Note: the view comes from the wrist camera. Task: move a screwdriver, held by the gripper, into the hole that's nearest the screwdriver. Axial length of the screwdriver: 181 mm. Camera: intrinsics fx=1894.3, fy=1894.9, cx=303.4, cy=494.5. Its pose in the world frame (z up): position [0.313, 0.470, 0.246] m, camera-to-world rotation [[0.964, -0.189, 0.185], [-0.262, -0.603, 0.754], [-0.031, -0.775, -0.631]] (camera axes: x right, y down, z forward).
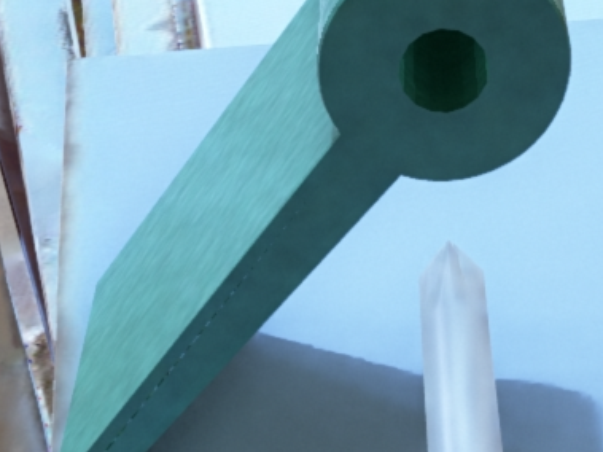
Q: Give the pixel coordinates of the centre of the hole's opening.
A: (443, 71)
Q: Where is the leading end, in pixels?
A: (448, 244)
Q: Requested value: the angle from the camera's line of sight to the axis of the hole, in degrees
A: 27°
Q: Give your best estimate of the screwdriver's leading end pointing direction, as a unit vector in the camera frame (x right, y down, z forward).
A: [0.03, -0.60, 0.80]
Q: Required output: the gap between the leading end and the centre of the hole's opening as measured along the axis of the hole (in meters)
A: 0.0226 m
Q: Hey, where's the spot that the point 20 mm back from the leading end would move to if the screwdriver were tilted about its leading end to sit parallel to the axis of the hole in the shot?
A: (456, 398)
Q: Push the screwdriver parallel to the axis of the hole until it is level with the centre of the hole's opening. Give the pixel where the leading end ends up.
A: (442, 105)
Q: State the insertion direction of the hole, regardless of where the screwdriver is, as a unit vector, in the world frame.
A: [0.30, 0.96, 0.00]
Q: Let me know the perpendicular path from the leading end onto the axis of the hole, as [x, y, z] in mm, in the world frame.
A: [0.1, 0.0, 3.2]
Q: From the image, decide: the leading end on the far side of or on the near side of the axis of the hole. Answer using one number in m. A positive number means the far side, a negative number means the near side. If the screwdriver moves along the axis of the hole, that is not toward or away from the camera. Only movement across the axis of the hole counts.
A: 0.0032
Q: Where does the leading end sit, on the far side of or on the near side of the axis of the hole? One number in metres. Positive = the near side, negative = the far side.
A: -0.0032
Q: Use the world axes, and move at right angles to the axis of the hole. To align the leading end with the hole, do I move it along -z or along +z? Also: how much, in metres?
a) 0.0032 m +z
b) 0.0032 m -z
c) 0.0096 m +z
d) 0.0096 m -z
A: a
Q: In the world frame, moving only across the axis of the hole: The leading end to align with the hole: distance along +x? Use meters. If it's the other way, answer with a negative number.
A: 0.0001
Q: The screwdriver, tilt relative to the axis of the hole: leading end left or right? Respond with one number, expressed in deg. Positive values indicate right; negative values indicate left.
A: -1
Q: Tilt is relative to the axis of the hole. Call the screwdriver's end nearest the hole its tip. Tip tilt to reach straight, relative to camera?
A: 2° toward the camera.
